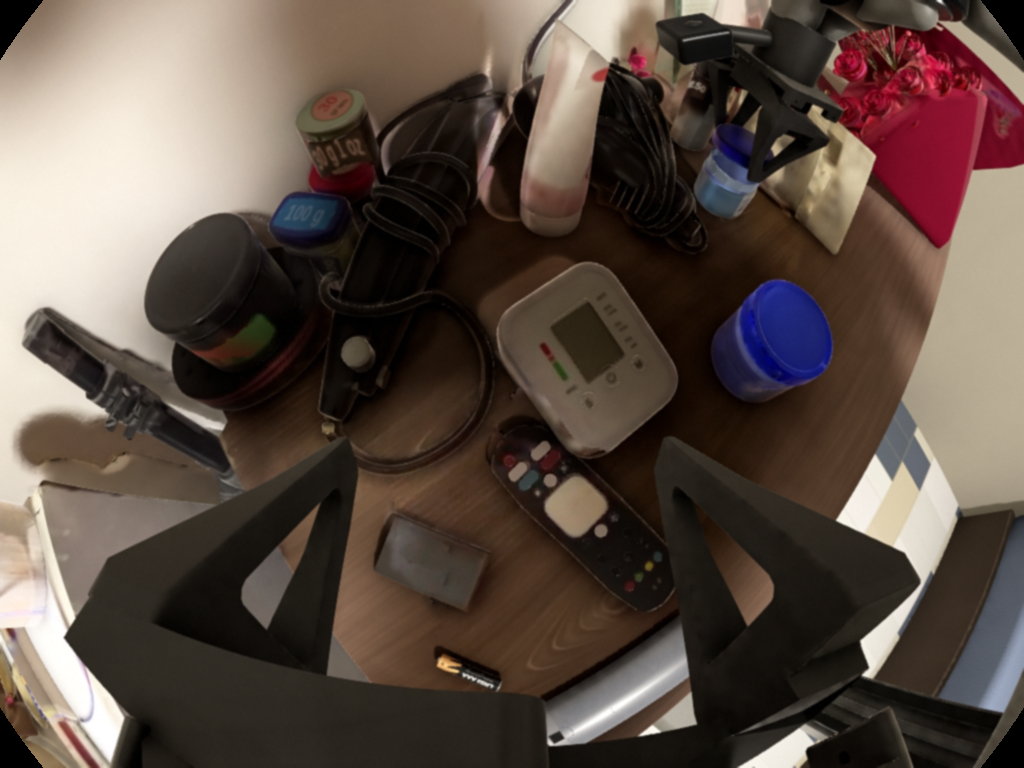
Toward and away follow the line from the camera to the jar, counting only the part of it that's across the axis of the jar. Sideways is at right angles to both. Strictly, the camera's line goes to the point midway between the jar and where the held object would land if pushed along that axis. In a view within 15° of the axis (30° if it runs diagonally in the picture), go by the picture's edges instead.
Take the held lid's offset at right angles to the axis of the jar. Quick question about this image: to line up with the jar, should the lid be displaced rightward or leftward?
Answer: It should be displaced rightward.
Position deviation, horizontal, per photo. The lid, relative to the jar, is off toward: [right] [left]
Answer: Left
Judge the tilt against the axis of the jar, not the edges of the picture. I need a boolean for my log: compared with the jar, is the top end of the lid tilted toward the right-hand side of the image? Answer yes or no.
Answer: no
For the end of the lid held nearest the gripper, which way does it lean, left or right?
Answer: left
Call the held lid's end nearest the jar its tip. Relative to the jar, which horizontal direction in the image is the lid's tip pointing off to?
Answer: Right
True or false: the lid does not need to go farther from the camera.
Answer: False
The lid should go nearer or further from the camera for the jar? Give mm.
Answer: Further, 2.9 mm.
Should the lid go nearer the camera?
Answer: No
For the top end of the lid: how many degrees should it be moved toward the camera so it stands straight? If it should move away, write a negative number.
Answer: +5°
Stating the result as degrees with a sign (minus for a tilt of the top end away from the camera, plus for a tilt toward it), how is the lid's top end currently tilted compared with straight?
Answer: -5°
